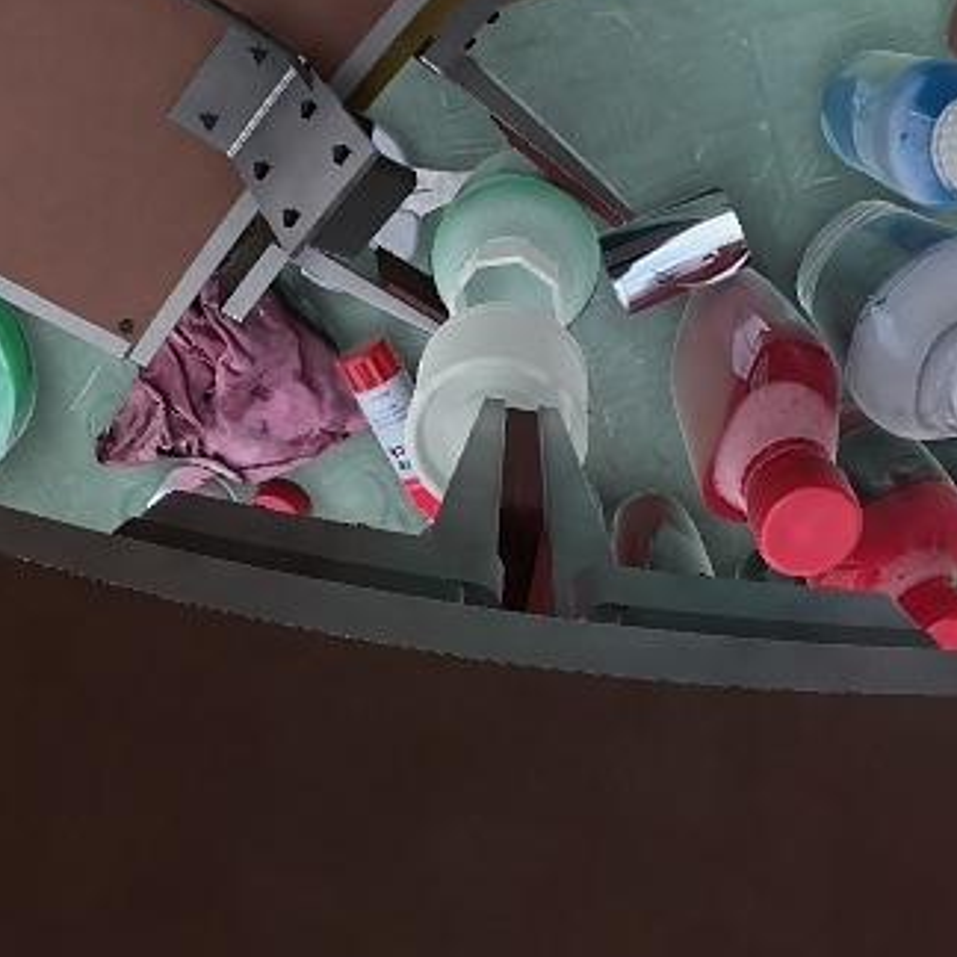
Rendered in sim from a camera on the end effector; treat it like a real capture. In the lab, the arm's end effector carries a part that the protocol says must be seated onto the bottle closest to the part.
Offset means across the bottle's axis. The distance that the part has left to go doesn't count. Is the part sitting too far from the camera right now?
Yes

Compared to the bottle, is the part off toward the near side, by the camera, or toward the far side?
Toward the far side, 3.9 mm.

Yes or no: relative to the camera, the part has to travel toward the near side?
Yes

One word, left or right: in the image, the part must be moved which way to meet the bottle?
left
